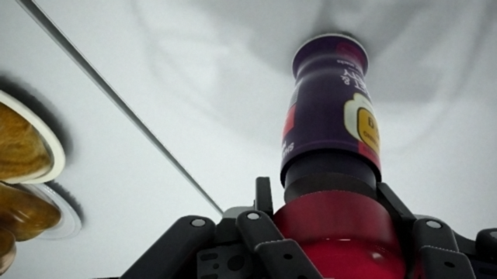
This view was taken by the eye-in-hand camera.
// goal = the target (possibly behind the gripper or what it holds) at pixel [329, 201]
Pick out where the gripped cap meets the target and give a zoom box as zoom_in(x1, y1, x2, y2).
zoom_in(220, 69, 430, 279)
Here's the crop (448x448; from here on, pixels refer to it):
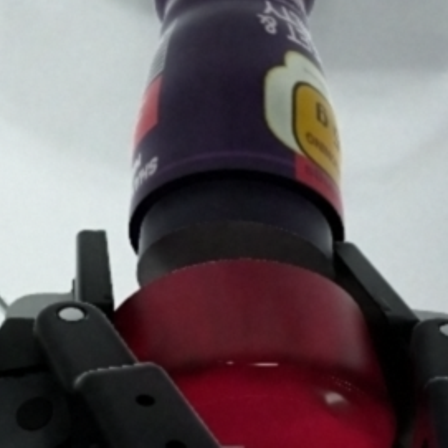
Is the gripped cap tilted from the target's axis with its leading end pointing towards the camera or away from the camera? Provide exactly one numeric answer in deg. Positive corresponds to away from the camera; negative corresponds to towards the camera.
+8
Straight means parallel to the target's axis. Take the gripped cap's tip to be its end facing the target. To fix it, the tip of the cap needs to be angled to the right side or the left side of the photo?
It needs to be angled to the right side.
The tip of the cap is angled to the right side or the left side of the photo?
It is angled to the left side.
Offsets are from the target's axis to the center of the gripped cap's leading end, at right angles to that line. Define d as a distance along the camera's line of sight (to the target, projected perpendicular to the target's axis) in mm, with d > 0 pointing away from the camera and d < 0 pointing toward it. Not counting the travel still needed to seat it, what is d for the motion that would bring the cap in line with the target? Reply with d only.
5.9
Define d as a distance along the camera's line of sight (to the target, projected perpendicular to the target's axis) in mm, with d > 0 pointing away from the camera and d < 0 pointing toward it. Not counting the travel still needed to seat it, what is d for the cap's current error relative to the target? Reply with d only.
-5.9
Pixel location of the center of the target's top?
(233, 281)
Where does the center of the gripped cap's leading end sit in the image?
(230, 349)
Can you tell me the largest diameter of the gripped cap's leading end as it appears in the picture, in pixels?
267
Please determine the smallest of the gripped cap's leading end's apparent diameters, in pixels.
165
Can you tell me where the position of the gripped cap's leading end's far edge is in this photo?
(233, 423)
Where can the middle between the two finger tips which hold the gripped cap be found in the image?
(209, 268)
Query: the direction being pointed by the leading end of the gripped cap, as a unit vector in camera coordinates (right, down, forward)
[0.04, -0.61, 0.79]
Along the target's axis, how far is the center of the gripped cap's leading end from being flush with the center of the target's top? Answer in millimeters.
19.7 mm
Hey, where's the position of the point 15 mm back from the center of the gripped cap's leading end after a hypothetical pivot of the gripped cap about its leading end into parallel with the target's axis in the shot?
(230, 424)
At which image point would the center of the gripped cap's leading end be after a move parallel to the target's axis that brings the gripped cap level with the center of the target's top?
(230, 265)
